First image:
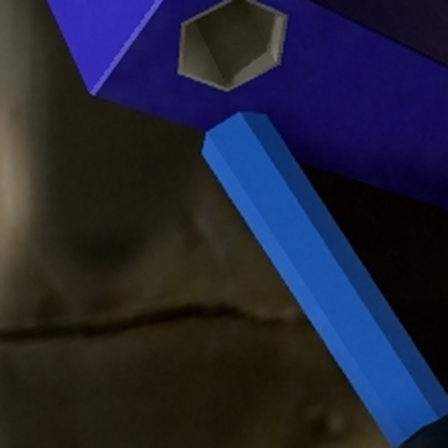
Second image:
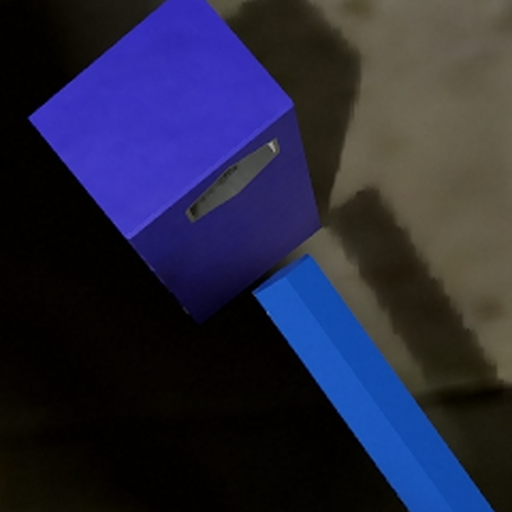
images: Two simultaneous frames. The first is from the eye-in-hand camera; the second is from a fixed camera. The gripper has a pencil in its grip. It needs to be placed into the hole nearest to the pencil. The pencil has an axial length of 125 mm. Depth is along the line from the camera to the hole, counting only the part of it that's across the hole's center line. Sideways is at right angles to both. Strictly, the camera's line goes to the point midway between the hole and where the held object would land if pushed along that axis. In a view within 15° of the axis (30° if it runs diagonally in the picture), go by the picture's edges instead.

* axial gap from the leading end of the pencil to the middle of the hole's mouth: 13.9 mm
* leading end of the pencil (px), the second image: (281, 274)
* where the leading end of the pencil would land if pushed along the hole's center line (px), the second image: (211, 189)
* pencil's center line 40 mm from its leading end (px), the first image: (408, 403)
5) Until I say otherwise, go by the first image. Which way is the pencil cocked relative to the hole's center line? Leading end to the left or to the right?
left
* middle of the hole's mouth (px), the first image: (233, 44)
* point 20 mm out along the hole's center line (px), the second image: (333, 300)
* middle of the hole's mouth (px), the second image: (232, 181)
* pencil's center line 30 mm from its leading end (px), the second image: (420, 467)
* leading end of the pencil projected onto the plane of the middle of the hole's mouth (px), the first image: (192, 49)
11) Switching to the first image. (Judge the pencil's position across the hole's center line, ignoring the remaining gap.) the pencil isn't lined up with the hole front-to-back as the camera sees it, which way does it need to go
back, away from the camera
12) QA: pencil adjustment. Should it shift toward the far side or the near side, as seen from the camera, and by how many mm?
Far side, 1.7 mm
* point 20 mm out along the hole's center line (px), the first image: (293, 163)
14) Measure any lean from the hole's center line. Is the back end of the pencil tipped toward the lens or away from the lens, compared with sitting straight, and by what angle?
Away from the lens, 15°
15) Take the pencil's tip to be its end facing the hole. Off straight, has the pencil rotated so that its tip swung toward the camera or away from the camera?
Toward the camera
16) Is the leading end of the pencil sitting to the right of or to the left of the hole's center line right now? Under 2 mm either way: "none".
left
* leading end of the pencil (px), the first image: (233, 133)
